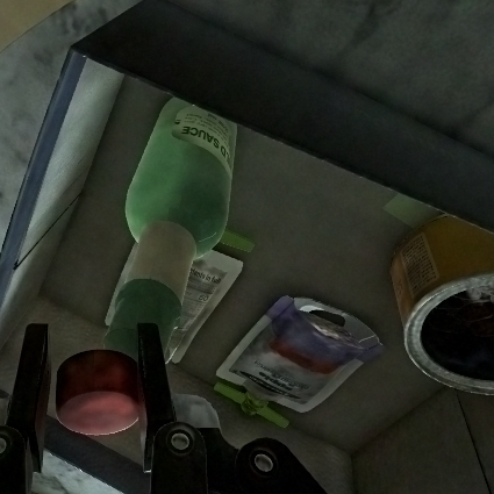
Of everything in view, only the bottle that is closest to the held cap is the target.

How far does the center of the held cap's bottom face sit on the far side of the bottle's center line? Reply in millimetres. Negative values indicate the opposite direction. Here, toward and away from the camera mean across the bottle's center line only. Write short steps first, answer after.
Leading end at (98, 374), bottle at (133, 351)
Gap along the axis ≈ 11.6 mm
Pushed straight on, it lands at (110, 346)
Its miss has a component of 4.3 px away from the camera
Scale that way ≈ 1.97 px/mm
Offset = 4.3 / 1.97 = 2.2 mm
Final answer: 2.2
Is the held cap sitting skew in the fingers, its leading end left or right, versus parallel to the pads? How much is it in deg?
left, 1°
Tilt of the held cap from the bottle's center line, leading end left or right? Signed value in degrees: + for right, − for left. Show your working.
Leading end at (98, 374)
10 mm back along its center line: (99, 403)
If it were straight, that would be at (87, 400)
The difference has a component of 11.9 px right
At about 3.35 px/mm, that's 11.9 / 3.35 = 3.6 mm
Its back end leans asin(3.6 / 10) = 21° that way, so its leading end points left
Final answer: -21
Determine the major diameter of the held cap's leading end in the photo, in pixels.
83 px
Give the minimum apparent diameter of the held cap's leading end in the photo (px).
49 px
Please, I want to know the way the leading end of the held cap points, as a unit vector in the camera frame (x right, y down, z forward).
[-0.07, -0.59, 0.80]
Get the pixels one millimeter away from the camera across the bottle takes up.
2.0
